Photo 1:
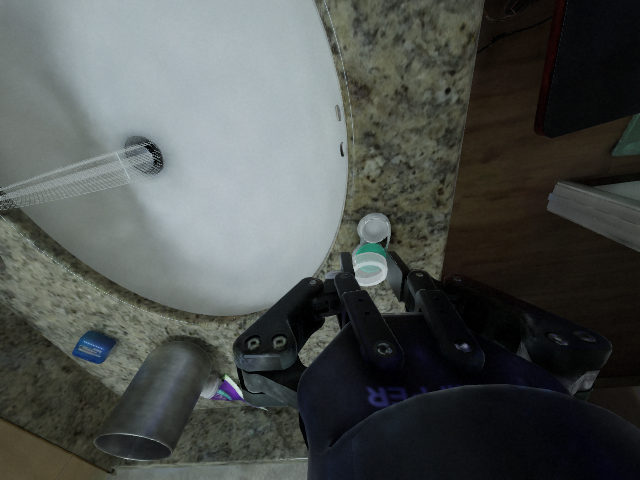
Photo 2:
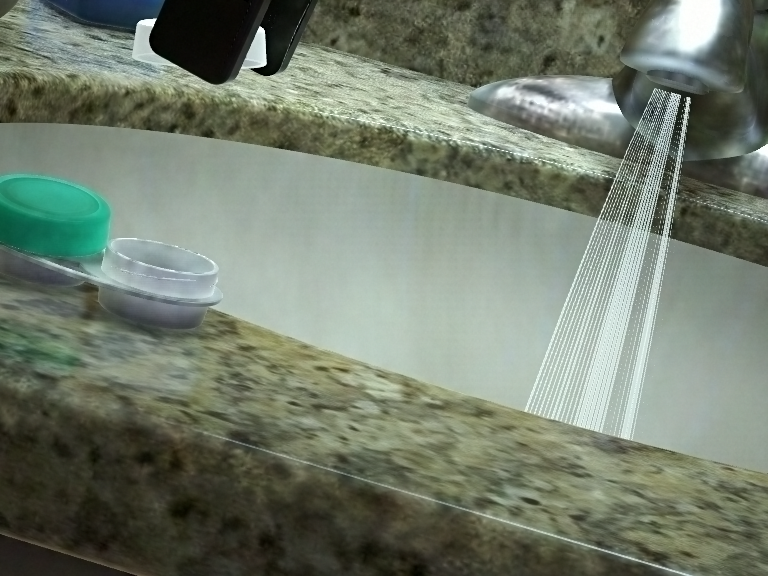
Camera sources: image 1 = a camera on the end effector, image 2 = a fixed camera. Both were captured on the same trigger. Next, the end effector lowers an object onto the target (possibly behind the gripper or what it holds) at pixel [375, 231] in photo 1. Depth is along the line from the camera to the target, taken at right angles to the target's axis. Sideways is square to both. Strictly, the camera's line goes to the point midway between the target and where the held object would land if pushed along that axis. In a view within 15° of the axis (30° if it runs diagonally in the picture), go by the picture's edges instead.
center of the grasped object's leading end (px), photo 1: (366, 266)
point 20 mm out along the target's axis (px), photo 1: (379, 241)
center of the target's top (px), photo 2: (163, 255)
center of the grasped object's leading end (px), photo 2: (199, 61)
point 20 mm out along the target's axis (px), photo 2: (182, 174)
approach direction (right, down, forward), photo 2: [-0.24, 0.95, 0.22]
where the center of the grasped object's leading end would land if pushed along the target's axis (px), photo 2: (158, 238)
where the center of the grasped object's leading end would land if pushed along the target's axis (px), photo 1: (358, 238)
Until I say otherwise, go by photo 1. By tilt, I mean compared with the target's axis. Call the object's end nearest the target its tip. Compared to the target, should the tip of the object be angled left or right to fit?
Left.
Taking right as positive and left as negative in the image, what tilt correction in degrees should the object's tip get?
-4°
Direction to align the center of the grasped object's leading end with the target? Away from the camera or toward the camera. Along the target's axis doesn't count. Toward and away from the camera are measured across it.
toward
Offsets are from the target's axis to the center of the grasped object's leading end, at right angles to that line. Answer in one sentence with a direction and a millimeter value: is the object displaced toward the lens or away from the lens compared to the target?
It is displaced 1.7 mm away from the lens.
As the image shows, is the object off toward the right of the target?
No
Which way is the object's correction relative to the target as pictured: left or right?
Right
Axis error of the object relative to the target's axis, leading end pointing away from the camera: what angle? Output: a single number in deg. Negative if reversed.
-10
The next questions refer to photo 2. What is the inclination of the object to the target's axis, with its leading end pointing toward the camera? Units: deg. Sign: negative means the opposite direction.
4
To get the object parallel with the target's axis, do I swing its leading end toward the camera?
no
